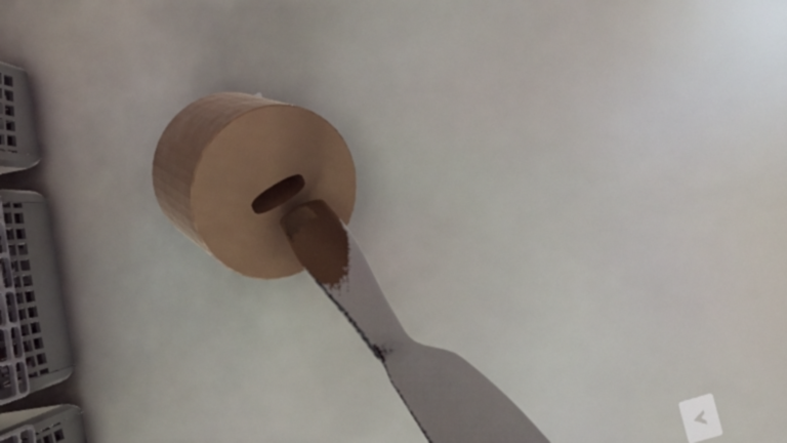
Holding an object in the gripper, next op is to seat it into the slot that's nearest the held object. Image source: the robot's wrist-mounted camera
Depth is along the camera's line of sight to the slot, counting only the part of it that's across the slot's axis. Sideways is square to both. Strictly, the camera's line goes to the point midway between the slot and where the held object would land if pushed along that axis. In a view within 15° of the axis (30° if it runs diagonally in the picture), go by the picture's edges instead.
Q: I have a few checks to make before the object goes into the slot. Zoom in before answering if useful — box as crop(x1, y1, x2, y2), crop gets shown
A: crop(220, 130, 460, 370)
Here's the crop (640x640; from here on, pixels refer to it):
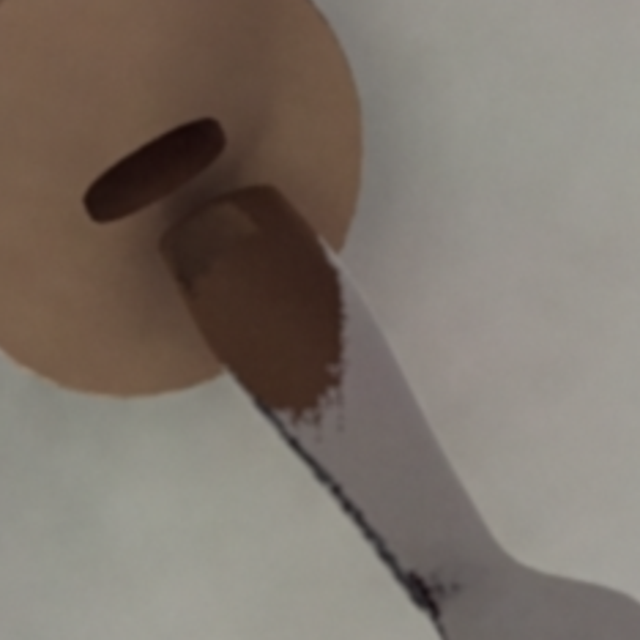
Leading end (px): (215, 215)
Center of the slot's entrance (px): (155, 170)
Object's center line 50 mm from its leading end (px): (303, 342)
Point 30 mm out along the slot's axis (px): (249, 215)
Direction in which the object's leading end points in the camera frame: [-0.31, -0.31, 0.90]
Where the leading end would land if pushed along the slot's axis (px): (204, 210)

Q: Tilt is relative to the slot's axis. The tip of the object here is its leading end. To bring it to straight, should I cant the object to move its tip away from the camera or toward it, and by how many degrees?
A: Tip toward the camera, 9°

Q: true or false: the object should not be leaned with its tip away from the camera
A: true

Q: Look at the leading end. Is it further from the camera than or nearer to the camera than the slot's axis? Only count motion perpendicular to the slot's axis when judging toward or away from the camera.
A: Further

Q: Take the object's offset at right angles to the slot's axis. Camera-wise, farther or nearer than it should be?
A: Farther

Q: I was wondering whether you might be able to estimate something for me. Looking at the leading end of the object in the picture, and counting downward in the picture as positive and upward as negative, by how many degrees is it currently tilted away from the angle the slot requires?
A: -10°

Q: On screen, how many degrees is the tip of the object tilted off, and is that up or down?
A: 10°, up
